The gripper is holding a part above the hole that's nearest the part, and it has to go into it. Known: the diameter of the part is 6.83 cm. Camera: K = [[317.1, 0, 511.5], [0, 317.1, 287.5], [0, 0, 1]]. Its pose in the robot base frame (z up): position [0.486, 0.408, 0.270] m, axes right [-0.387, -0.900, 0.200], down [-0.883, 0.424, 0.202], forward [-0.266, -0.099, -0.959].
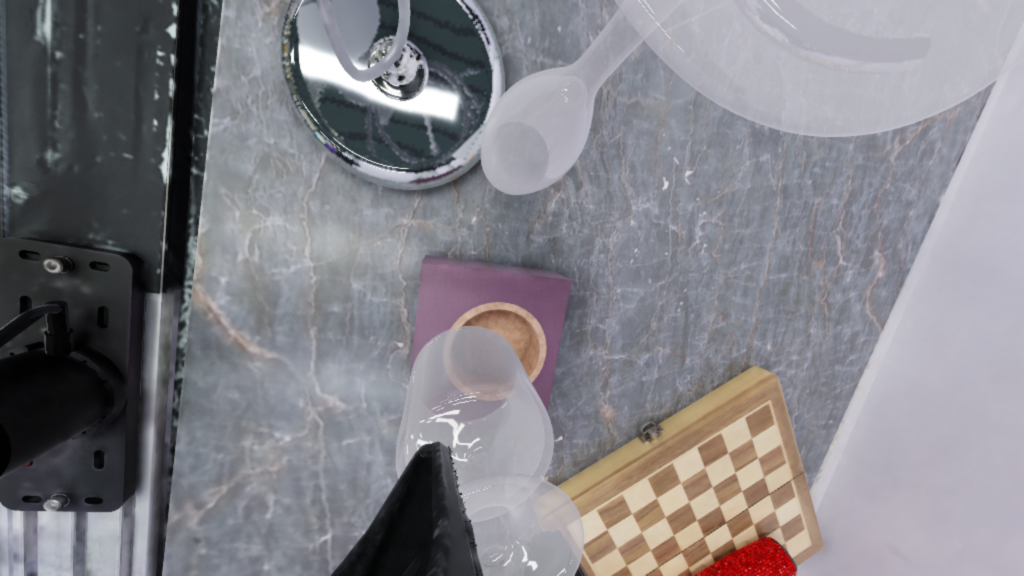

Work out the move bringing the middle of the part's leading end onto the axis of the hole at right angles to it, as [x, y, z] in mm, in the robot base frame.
[-12.7, -21.3, 0.0]
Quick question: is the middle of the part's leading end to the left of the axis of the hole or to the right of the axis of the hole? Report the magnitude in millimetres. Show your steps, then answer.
Leading end at [467, 376], hole at [496, 353]
Gap along the axis ≈ 40.1 mm
Pushed straight in, it lands at [463, 351]
Its miss has a component of 31.0 px left
Scale that way ≈ 1.33 px/mm
Offset = 31.0 / 1.33 = 23.3 mm
=> 23.3 mm left
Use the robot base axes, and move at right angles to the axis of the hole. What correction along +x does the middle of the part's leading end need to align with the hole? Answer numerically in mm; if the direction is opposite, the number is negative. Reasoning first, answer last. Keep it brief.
Move right ≈ 23.3 mm, along [-0.19, -0.98, 0.00]
Move to the far side ≈ 8.5 mm, along [-0.98, 0.19, 0.00]
x: 23.3 × -0.19 + 8.5 × -0.98 = -12.8 mm
=> -12.8
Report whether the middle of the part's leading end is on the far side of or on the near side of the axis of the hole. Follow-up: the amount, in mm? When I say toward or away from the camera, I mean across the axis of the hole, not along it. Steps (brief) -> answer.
Leading end at [467, 376], hole at [496, 353]
Gap along the axis ≈ 40.1 mm
Pushed straight in, it lands at [463, 351]
Its miss has a component of 10.4 px to the near side
Scale that way ≈ 1.22 px/mm
Offset = 10.4 / 1.22 = 8.5 mm
=> 8.5 mm to the near side
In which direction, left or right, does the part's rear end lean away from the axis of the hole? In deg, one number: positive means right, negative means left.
0
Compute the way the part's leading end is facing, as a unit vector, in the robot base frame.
[0.02, 0.00, -1.00]
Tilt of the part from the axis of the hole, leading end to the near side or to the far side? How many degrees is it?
1 degree to the near side
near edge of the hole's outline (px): [485, 311]
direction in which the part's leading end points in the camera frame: [-0.21, -0.22, 0.95]
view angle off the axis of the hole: 25 degrees
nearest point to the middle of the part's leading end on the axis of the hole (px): [505, 377]
